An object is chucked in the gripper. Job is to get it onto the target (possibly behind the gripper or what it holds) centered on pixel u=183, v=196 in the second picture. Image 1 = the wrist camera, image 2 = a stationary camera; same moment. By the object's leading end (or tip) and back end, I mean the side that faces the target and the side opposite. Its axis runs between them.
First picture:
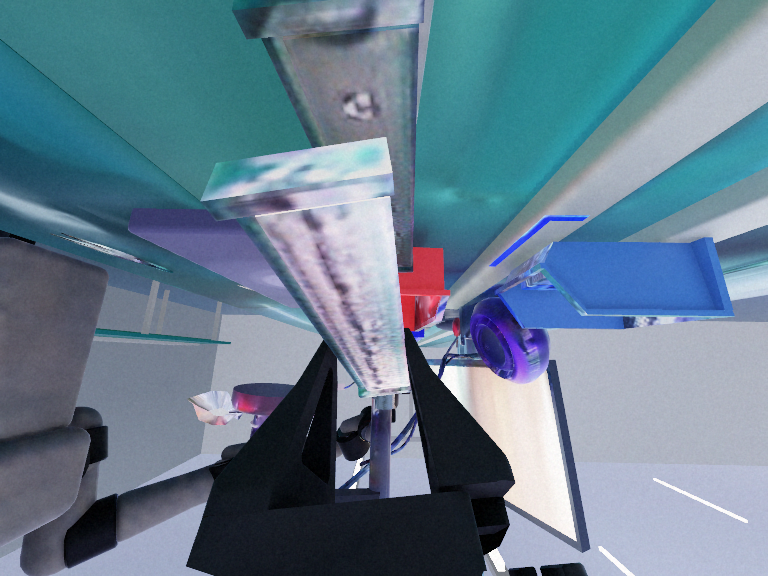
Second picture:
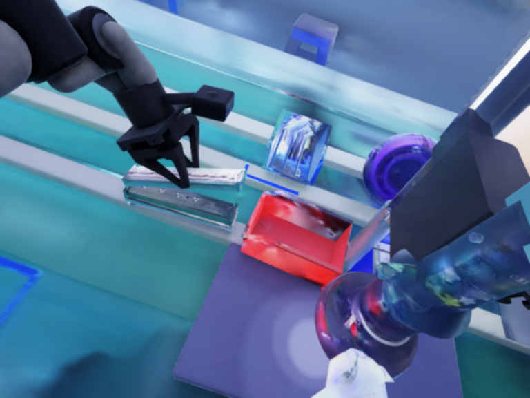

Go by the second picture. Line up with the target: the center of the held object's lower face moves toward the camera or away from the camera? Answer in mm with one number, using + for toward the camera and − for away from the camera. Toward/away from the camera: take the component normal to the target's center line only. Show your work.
The second picture: leading end at (185, 180), target at (183, 196)
The first picture: leading end at (364, 325), target at (383, 216)
Let g be the gap along the axis, d the offset away from the second picture's camera, and s the offset to the right in the second picture
s ≈ 4.0 mm
In the second picture it looks 24.3 mm out along the axis: 0.6 g + 0.8 d - 0.01 s = 24.3
In the first picture it looks 53.2 mm out along the axis: 0.88 g - 0.22 d + 0.42 s = 53.2
Solving: g = 55.7 mm, d = -11.4 mm
Answer: -11.4
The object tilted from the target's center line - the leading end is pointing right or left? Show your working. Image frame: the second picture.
Leading end at (185, 180)
10 mm back along its center line: (183, 175)
If it were straight, that would be at (185, 176)
The difference has a component of 1.7 px left
At about 0.69 px/mm, that's 1.7 / 0.69 = 2.5 mm
Its back end leans asin(2.5 / 10) = 14° that way, so its leading end points right
Answer: Right
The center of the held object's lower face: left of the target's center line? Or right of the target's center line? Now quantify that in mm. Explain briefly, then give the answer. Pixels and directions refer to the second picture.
Leading end at (185, 180), target at (183, 196)
Gap along the axis ≈ 55.6 mm
Pushed straight on, it lands at (185, 202)
Its miss has a component of 2.5 px right
Scale that way ≈ 0.62 px/mm
Offset = 2.5 / 0.62 = 4.0 mm
Answer: 4.0 mm right
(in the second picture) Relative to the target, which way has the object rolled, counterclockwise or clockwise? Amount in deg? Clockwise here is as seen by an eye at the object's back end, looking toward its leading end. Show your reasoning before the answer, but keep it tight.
Across its leading end, its midline runs from (131, 178) to (244, 183)
Matched to the target, that would run from (131, 178) to (244, 183)
So it's rolled about 0°
Answer: 0°
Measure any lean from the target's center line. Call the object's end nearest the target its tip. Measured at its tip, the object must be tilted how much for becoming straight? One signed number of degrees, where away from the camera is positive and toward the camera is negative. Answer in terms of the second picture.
+15°
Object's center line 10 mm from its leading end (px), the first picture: (366, 343)
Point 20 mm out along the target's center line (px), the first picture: (382, 252)
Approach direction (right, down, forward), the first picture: [0.02, -0.97, 0.24]
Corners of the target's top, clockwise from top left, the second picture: (138, 175), (234, 203), (229, 218), (129, 189)
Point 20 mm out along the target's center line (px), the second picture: (183, 189)
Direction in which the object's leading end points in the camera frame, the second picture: [0.10, 0.75, 0.65]
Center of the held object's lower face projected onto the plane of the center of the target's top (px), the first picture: (368, 224)
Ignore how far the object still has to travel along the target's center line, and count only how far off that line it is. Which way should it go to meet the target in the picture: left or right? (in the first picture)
Right
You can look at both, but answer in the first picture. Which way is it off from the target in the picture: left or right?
Left
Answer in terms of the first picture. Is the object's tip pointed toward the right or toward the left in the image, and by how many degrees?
Toward the left, 5°
